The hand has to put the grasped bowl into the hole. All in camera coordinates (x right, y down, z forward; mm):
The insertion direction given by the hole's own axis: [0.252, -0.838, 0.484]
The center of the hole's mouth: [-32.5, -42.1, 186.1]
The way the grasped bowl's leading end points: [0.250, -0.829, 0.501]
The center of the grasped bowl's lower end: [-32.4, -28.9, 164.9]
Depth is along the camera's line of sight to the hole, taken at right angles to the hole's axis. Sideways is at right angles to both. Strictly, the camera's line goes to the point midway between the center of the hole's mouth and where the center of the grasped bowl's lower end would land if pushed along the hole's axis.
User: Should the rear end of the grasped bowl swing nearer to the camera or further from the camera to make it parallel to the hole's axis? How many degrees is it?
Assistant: Further, 1°

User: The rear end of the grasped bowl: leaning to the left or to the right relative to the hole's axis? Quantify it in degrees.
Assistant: 0°

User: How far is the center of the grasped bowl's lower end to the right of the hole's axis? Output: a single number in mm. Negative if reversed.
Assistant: 0

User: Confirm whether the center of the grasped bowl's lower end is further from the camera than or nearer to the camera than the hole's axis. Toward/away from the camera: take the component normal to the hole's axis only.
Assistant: Nearer
